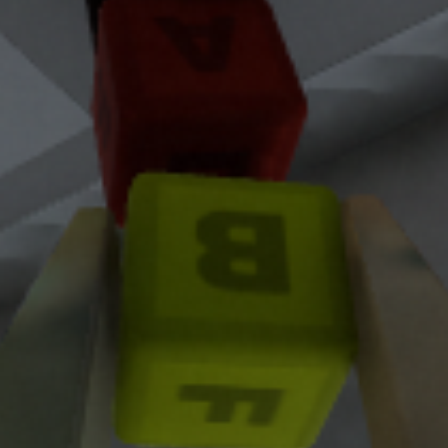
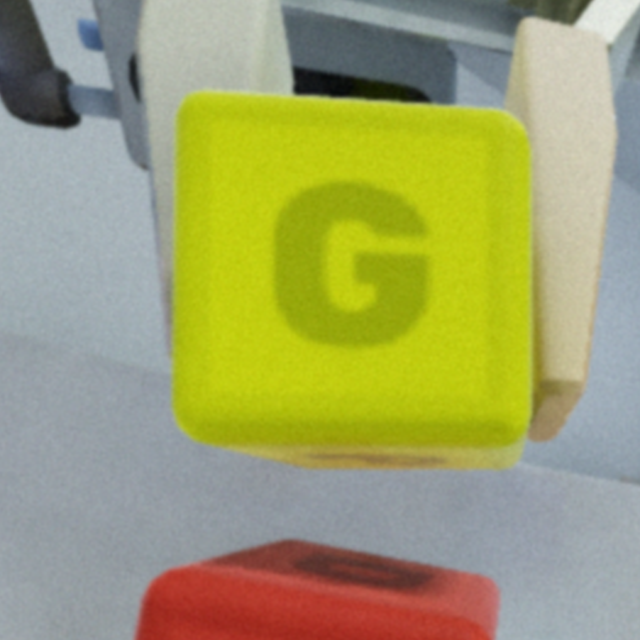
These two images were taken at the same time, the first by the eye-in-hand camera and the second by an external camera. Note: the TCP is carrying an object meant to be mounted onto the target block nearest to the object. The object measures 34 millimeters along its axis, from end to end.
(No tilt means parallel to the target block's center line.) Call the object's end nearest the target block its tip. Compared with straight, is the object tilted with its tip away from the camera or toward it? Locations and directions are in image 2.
It's tilted with its tip toward the camera.
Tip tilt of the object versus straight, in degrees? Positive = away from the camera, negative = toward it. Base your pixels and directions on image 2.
-6°
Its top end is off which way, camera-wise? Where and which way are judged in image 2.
Away from the camera.
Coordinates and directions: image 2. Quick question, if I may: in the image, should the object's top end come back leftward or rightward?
It should come back 11° rightward.
